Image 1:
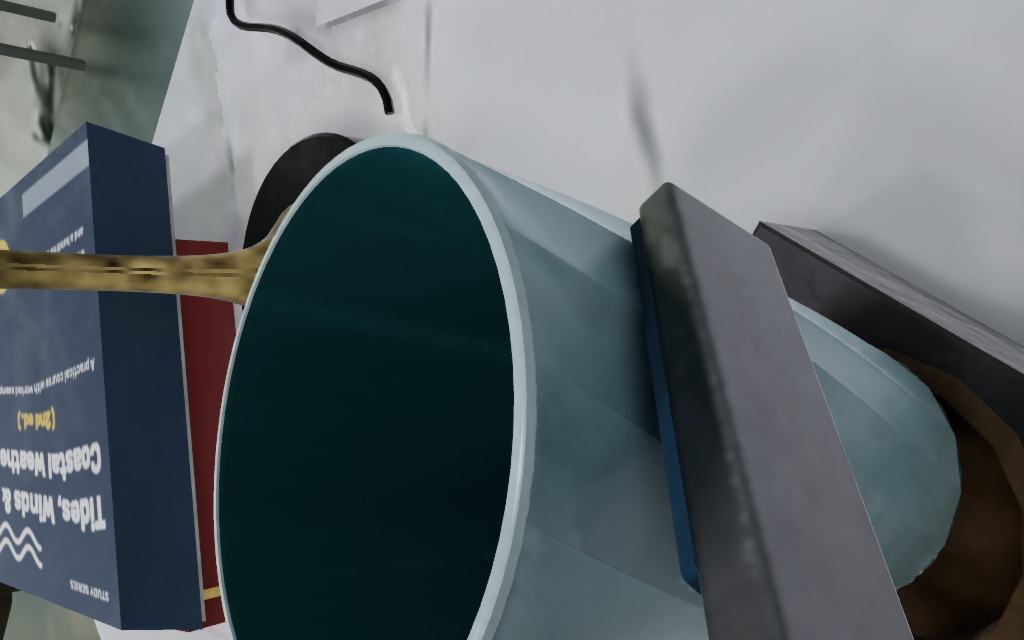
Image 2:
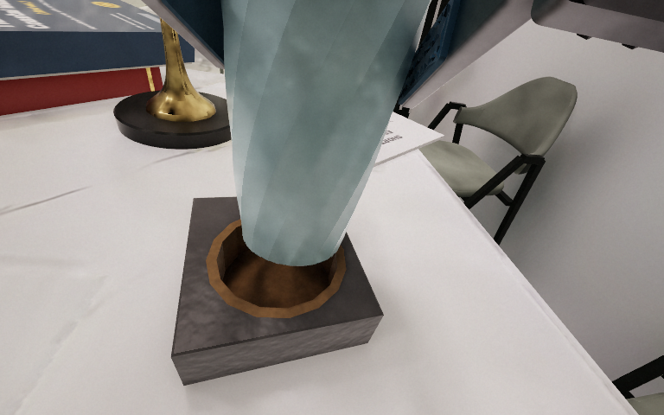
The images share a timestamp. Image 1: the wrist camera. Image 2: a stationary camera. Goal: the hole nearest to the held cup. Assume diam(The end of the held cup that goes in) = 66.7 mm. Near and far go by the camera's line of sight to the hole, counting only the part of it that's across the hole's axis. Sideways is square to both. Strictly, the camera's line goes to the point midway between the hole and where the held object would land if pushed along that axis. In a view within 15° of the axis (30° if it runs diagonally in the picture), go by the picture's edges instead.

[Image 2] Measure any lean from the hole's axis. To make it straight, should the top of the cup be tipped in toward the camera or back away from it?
It should be tipped 11.3 degrees in toward the camera.
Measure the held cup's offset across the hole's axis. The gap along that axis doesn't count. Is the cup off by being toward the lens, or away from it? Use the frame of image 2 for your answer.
Away from the lens, 11 mm.
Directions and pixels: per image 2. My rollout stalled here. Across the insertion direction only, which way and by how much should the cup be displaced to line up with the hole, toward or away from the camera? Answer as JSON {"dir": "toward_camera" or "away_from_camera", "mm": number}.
{"dir": "toward_camera", "mm": 11}
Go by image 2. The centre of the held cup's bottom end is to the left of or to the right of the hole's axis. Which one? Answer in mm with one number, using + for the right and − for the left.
6
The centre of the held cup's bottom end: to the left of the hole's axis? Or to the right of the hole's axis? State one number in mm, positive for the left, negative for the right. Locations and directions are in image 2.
-6
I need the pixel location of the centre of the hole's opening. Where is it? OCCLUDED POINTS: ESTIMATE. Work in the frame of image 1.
(855, 516)
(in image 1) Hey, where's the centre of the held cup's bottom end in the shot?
(829, 468)
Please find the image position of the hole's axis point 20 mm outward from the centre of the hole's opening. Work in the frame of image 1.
(817, 532)
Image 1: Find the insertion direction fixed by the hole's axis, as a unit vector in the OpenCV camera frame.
[0.70, -0.01, 0.72]
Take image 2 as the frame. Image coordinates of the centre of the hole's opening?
(280, 254)
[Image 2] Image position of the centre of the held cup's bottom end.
(292, 234)
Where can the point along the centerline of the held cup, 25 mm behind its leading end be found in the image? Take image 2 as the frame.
(298, 197)
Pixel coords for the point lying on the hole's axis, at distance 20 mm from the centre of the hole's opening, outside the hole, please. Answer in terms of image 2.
(282, 230)
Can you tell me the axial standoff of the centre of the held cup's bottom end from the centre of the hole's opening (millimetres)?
7
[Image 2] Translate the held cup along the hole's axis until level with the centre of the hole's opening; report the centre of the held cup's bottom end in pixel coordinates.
(291, 242)
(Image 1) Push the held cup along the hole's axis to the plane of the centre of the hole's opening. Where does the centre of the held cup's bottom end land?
(842, 464)
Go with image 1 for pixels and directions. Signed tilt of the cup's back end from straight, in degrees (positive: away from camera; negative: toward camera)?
+2.3°
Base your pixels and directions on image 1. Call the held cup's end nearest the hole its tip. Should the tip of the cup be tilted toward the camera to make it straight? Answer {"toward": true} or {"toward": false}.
{"toward": false}
